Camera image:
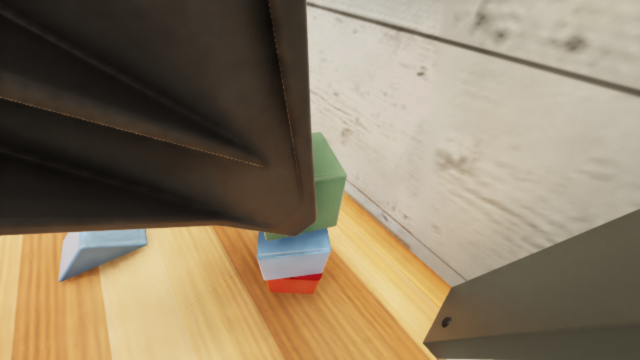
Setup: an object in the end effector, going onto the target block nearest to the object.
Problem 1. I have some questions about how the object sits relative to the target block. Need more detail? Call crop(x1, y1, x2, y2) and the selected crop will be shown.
crop(230, 160, 390, 320)
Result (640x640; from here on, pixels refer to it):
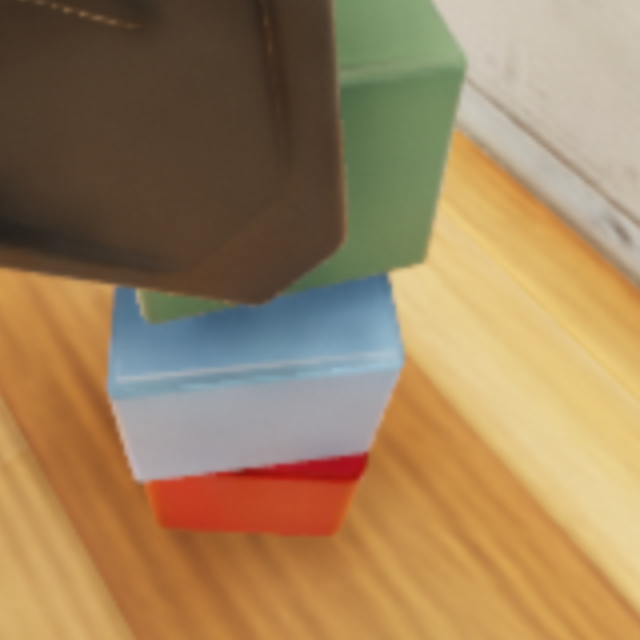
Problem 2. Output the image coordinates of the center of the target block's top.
(253, 245)
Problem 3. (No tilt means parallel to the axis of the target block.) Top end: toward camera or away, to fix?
toward
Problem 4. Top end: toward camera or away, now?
away
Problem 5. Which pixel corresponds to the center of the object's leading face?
(266, 188)
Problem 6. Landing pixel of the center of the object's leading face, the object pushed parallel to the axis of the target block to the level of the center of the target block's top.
(265, 197)
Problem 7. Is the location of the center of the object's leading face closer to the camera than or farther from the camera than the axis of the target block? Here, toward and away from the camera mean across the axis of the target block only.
Farther
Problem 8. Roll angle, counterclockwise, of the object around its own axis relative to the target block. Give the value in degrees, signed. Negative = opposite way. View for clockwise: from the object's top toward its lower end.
7.4
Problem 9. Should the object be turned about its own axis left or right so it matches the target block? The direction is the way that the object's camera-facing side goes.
Left
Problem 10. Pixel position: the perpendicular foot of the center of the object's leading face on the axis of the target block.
(254, 235)
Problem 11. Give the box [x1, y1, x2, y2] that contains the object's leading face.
[125, 83, 430, 332]
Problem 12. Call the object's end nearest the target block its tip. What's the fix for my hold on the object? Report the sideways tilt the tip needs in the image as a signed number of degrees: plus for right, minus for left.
-3.6°
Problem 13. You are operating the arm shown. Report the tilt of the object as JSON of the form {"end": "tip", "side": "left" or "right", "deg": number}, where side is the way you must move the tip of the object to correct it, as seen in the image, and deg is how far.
{"end": "tip", "side": "left", "deg": 3.6}
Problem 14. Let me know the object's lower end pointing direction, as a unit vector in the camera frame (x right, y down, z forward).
[-0.06, 0.74, 0.67]
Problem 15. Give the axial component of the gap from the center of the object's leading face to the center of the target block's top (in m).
0.002
